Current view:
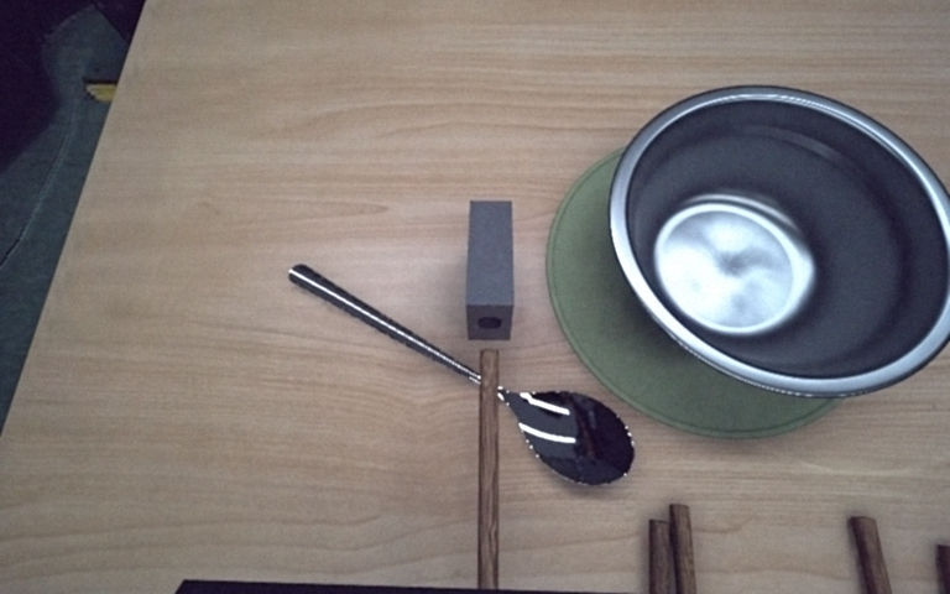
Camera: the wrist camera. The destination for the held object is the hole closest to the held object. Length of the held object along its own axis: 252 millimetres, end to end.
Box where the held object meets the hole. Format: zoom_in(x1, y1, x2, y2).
zoom_in(420, 300, 550, 430)
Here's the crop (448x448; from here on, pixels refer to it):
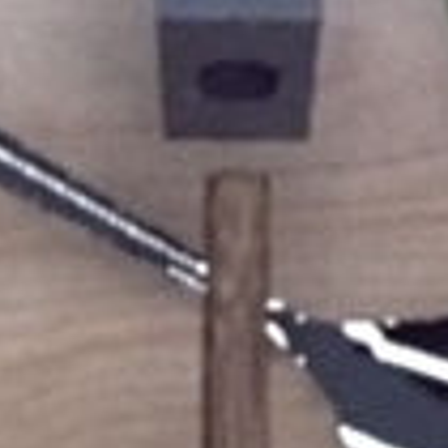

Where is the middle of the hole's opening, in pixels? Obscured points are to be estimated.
[238, 81]

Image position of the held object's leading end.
[237, 177]

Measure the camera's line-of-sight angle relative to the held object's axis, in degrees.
70

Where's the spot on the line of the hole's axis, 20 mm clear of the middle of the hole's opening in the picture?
[236, 244]

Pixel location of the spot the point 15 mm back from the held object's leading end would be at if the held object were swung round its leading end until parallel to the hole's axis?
[235, 304]

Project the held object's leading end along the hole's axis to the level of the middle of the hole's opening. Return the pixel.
[237, 95]

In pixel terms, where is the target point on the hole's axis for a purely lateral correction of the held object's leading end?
[237, 164]

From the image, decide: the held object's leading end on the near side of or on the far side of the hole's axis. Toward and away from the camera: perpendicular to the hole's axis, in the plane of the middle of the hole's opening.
Far side

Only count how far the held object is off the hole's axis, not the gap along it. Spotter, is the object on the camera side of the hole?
No
